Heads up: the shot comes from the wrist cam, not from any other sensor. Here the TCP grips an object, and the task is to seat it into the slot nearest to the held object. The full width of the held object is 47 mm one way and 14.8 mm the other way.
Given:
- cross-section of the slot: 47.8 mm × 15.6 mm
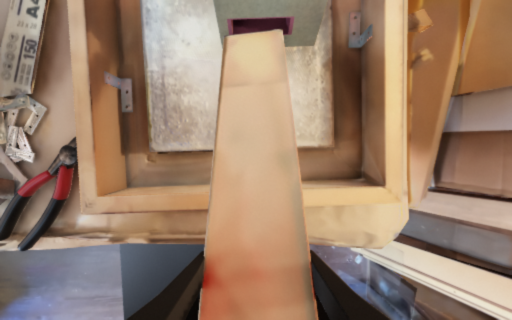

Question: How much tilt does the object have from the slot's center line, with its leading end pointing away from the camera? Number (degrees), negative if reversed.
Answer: 15
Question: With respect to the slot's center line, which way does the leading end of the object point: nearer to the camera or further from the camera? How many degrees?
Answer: 15° further
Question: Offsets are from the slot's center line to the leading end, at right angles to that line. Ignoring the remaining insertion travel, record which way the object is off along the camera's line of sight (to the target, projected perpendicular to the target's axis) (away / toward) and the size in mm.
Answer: Away, 1.5 mm
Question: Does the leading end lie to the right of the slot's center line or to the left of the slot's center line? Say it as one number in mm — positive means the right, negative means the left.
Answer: -6.3
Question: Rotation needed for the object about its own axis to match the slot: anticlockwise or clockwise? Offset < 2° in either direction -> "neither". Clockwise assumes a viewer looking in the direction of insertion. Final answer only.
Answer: clockwise
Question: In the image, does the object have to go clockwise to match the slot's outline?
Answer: Yes.
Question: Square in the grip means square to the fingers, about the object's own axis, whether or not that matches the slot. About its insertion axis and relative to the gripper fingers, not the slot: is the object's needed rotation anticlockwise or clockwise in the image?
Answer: clockwise
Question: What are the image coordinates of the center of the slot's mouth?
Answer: (260, 27)
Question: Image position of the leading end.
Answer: (253, 40)
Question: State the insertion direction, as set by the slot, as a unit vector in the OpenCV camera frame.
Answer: [-0.04, -0.95, 0.30]
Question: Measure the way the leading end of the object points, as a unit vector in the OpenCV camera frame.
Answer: [-0.03, -0.84, 0.54]
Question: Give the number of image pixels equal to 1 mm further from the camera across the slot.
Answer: 1.0
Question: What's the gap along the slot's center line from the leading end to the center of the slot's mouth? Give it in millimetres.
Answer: 12.2 mm
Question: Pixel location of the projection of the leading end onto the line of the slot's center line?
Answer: (261, 38)
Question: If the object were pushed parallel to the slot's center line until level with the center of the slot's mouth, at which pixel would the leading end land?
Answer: (253, 29)
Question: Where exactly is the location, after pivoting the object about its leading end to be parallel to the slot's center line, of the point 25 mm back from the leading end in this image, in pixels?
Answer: (254, 65)
